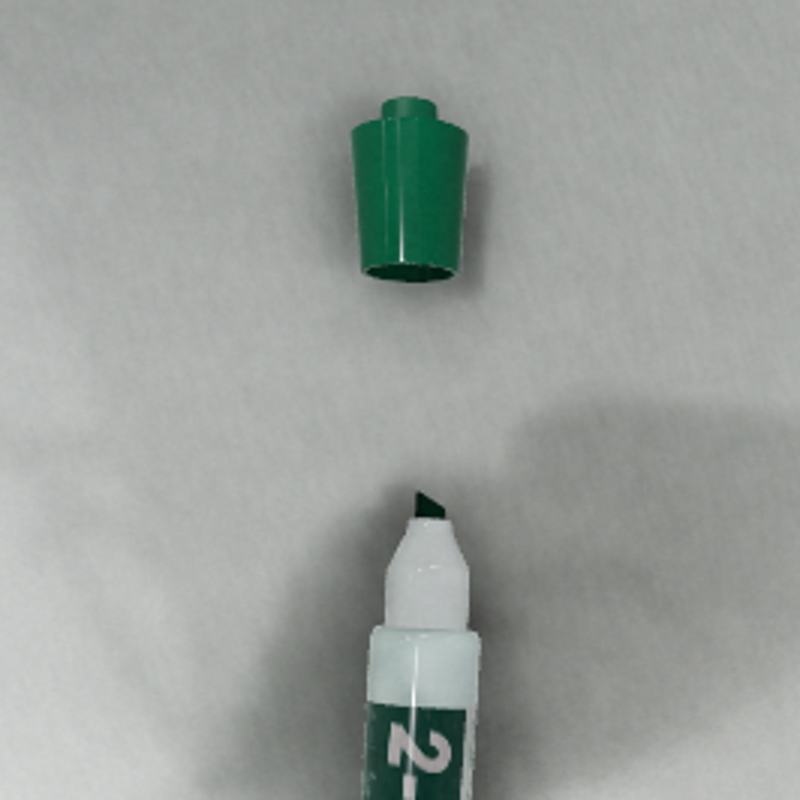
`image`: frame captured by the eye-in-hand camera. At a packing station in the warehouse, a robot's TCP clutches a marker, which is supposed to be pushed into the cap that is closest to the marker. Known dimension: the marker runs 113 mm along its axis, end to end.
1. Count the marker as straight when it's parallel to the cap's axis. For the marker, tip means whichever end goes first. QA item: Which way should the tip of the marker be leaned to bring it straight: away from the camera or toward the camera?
The tip should be leaned 7° toward the camera.
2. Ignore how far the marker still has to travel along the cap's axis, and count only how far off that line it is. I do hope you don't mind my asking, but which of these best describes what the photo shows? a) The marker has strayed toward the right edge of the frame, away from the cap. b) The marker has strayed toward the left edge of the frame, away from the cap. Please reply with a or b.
a
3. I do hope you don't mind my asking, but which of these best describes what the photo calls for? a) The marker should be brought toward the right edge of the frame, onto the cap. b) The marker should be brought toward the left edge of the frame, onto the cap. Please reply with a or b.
b
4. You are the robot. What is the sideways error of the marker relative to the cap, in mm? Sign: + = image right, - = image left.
+3 mm
